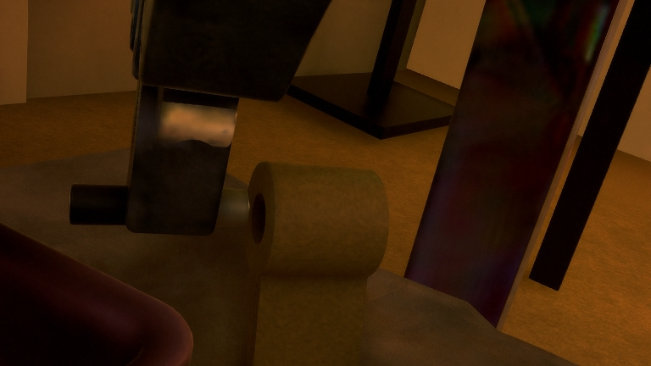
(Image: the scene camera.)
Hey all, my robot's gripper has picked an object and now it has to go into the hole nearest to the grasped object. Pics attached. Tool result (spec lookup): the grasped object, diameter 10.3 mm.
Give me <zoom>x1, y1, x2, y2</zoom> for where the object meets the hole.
<zoom>180, 150, 320, 290</zoom>
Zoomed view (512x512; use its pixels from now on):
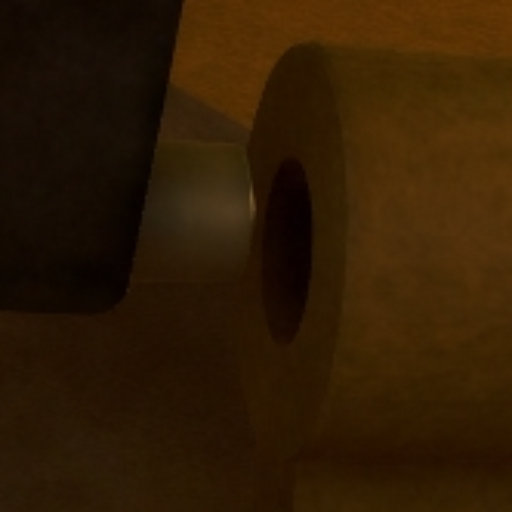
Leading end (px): (250,213)
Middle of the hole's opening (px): (286,251)
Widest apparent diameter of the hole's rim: 191 px
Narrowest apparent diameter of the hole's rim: 51 px
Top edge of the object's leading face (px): (252,143)
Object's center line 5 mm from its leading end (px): (183,211)
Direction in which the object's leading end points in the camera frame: [0.93, 0.04, 0.35]
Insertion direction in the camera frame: [0.93, 0.06, 0.37]
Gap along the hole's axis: 3.8 mm
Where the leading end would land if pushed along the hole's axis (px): (300,215)
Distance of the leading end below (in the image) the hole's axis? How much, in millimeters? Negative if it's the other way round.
-2.7
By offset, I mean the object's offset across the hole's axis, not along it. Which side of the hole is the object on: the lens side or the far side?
the lens side
